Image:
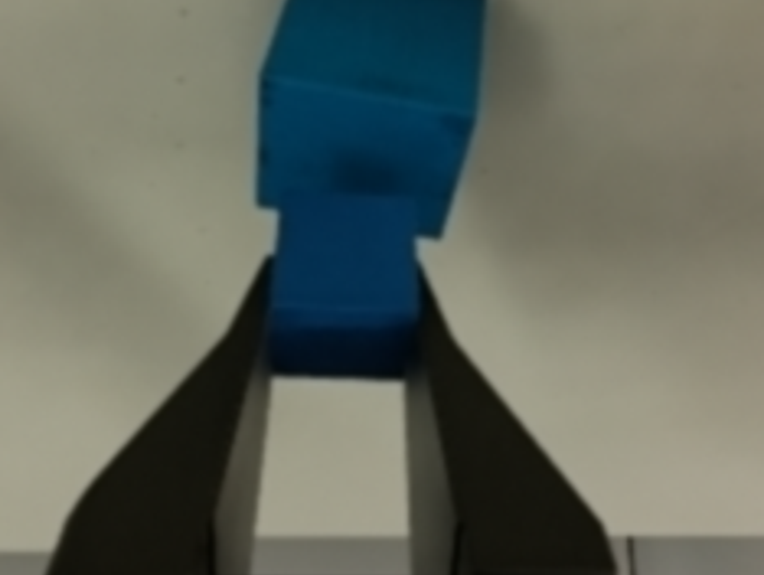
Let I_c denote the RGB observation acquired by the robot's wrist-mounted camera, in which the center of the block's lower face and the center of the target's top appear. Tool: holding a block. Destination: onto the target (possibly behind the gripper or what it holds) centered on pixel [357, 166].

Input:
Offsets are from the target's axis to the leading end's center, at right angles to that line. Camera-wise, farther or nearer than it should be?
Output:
Farther
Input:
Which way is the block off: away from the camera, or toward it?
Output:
away
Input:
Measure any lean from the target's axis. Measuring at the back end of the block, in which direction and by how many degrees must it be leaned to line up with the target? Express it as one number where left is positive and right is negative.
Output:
+8°
